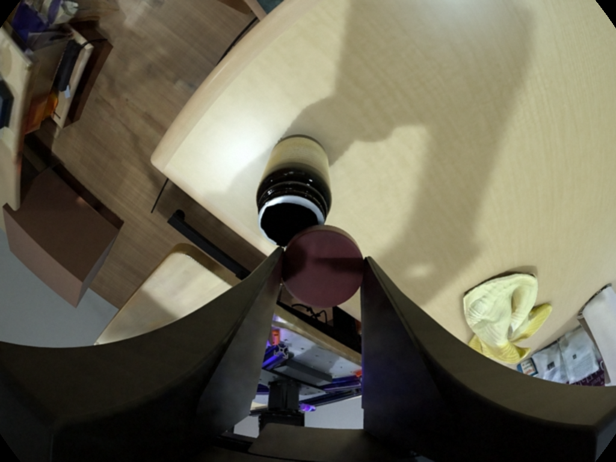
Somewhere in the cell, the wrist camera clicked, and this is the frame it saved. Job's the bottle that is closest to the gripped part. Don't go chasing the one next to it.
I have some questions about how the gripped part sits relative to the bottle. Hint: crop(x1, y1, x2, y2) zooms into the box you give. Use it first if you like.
crop(210, 160, 400, 350)
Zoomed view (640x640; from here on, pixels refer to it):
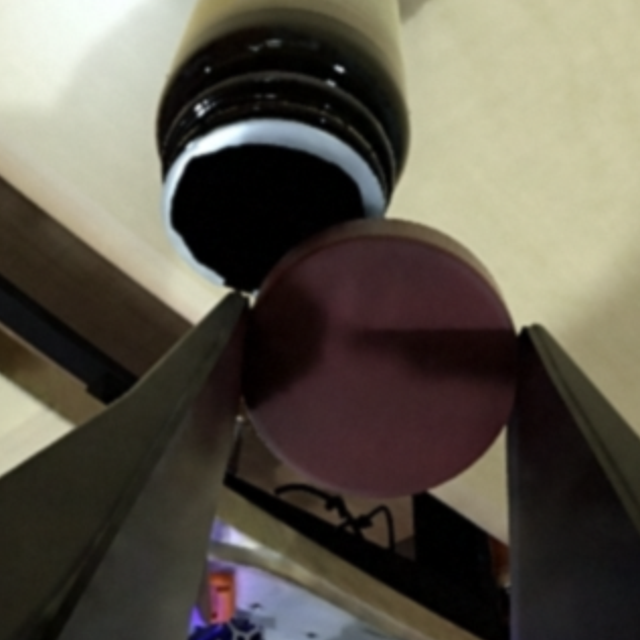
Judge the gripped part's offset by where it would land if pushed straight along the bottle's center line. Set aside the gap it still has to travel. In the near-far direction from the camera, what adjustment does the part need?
Move it nearer the camera.
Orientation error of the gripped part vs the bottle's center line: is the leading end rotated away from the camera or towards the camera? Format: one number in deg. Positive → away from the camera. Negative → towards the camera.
+27
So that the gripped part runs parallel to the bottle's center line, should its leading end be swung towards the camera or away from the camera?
Towards
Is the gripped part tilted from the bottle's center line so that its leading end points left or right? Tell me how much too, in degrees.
Right, 3 degrees
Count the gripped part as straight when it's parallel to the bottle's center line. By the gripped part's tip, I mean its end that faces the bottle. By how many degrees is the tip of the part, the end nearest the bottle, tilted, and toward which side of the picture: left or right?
3° to the right
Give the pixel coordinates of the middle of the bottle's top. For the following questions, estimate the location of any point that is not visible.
(271, 218)
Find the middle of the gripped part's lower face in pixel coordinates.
(379, 349)
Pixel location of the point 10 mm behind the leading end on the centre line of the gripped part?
(380, 372)
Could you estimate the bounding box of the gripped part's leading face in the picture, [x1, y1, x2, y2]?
[247, 217, 512, 467]
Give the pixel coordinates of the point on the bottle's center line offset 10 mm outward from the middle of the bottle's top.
(266, 259)
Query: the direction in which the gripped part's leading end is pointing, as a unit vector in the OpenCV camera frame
[0.05, -0.21, 0.98]
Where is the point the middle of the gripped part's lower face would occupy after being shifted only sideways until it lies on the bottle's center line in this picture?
(262, 294)
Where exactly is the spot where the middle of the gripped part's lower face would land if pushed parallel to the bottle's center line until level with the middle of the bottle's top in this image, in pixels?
(377, 271)
